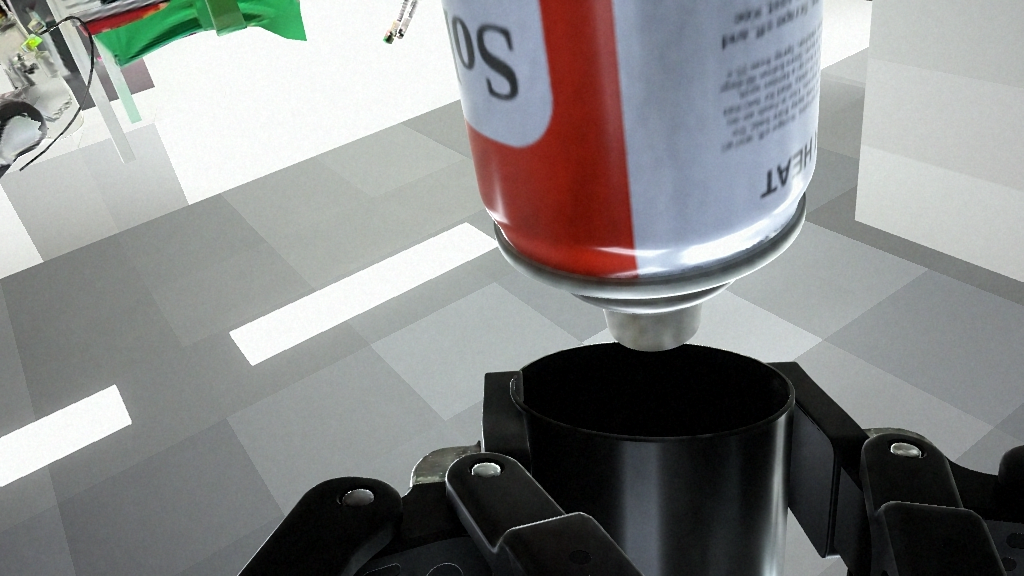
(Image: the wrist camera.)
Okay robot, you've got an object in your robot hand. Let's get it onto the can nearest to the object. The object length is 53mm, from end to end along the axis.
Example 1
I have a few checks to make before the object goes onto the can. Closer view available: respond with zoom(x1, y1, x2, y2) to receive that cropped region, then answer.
zoom(320, 66, 830, 576)
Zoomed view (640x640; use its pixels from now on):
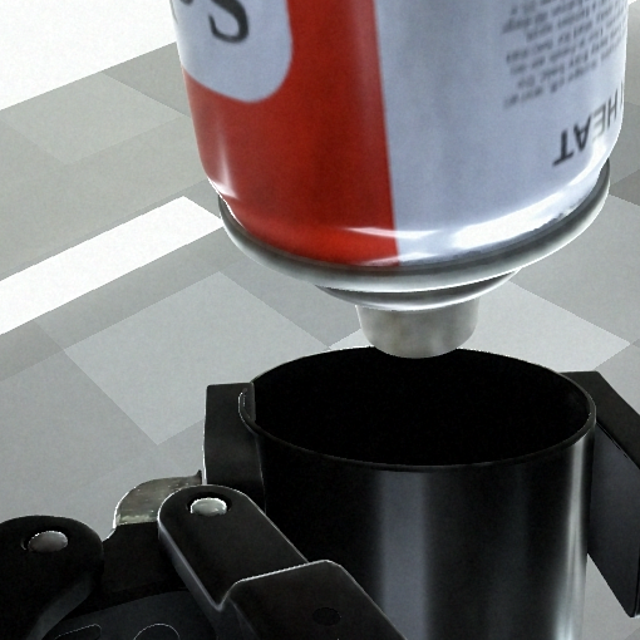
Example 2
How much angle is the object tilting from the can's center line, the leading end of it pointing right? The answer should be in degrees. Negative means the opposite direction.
5
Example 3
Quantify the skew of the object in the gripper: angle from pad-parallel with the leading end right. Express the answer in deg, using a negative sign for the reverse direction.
0
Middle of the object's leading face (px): [412, 396]
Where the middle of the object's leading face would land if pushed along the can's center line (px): [406, 327]
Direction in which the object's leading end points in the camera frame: [-0.03, -0.97, -0.23]
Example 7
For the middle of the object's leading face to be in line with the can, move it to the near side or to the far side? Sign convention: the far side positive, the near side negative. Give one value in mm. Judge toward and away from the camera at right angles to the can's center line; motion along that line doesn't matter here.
0.3
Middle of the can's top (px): [419, 325]
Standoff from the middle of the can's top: 13.0 mm
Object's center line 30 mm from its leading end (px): [411, 575]
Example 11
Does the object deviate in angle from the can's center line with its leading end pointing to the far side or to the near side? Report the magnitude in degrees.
Far side, 21°
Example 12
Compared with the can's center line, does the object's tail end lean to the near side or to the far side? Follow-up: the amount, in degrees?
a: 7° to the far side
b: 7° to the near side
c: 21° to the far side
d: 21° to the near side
d
